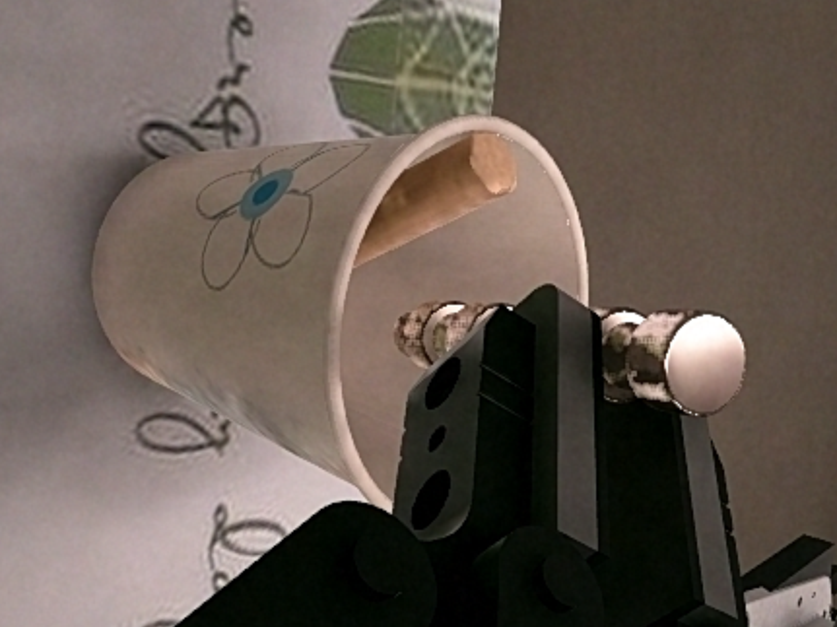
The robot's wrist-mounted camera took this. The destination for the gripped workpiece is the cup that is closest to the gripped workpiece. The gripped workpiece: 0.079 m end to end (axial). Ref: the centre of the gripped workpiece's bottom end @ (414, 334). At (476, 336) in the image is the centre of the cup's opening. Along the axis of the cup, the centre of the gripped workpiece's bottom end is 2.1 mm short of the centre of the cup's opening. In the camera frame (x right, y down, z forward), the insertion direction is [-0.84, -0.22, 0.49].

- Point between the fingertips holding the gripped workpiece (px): (572, 410)
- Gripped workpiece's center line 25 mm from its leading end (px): (481, 340)
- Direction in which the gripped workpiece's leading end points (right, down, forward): [-0.55, -0.08, 0.83]
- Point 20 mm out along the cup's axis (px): (565, 358)
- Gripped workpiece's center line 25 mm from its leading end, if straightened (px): (535, 364)
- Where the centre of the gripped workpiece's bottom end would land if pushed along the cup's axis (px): (405, 331)
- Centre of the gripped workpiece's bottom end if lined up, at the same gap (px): (485, 338)
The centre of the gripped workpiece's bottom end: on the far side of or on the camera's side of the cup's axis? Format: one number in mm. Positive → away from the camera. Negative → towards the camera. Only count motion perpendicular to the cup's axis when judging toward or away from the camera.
-19
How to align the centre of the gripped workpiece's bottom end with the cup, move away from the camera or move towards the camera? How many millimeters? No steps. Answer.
19 mm away
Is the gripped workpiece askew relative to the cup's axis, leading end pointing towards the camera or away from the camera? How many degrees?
27° away
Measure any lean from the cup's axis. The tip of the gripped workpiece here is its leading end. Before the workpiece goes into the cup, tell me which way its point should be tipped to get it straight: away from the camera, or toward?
Toward
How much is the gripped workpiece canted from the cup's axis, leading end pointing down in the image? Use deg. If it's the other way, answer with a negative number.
4
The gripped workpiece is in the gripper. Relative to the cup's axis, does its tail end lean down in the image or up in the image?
Up
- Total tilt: 27°
